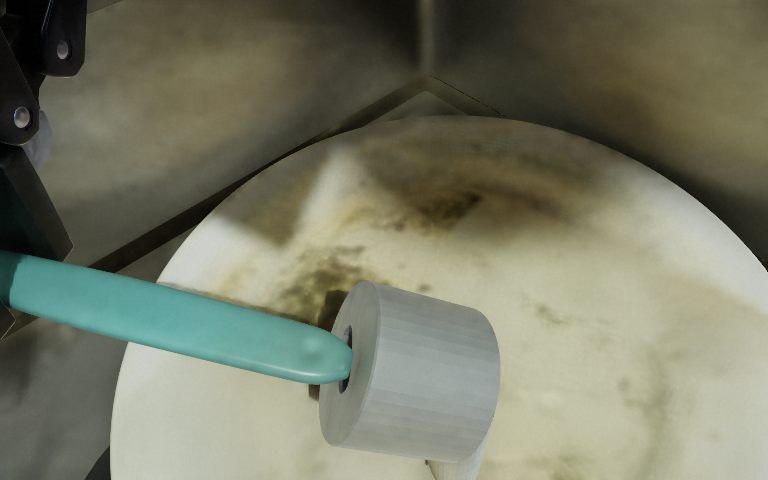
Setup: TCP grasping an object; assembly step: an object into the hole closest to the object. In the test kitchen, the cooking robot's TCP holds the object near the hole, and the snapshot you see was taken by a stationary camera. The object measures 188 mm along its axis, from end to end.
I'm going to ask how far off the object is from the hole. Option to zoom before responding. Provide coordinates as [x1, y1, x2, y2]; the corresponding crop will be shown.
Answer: [150, 170, 460, 480]
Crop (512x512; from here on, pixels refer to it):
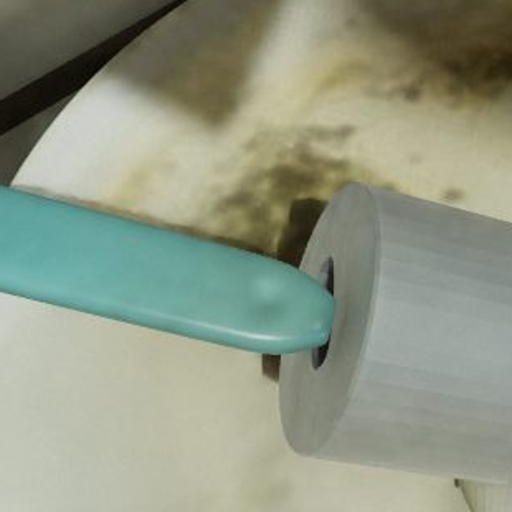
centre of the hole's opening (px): [322, 311]
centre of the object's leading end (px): [332, 322]
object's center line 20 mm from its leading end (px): [206, 289]
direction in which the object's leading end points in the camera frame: [0.96, 0.26, 0.05]
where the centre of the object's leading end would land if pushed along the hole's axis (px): [346, 324]
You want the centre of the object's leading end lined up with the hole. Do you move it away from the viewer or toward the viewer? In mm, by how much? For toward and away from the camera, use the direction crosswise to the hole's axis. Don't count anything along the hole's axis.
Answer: 14 mm away
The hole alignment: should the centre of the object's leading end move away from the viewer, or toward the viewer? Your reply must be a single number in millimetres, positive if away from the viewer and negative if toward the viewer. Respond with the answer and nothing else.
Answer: +14
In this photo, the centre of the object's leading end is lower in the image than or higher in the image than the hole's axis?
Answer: lower
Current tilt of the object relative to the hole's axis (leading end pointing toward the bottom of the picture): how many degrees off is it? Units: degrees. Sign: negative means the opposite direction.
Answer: +3
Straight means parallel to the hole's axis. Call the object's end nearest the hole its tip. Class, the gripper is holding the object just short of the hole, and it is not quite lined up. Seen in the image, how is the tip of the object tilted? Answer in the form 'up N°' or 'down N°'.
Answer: down 3°
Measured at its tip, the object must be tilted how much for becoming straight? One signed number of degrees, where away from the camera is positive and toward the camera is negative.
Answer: +15°
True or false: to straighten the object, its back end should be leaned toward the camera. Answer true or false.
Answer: true
